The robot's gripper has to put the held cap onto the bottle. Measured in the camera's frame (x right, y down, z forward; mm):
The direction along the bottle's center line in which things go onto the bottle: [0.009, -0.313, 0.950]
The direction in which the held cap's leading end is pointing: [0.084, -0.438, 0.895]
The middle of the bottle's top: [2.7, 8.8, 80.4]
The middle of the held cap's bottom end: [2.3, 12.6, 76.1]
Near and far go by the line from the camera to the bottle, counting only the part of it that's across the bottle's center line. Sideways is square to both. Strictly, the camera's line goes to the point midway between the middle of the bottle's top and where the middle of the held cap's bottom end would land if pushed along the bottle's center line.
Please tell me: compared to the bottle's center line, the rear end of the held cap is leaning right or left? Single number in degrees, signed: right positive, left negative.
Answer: -5

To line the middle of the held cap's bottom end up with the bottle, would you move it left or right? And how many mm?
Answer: 0 mm

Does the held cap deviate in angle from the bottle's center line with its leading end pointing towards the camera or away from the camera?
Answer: Towards

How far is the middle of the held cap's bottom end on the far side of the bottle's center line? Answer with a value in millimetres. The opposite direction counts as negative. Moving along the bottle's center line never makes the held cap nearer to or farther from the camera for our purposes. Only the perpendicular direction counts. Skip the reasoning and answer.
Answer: 2
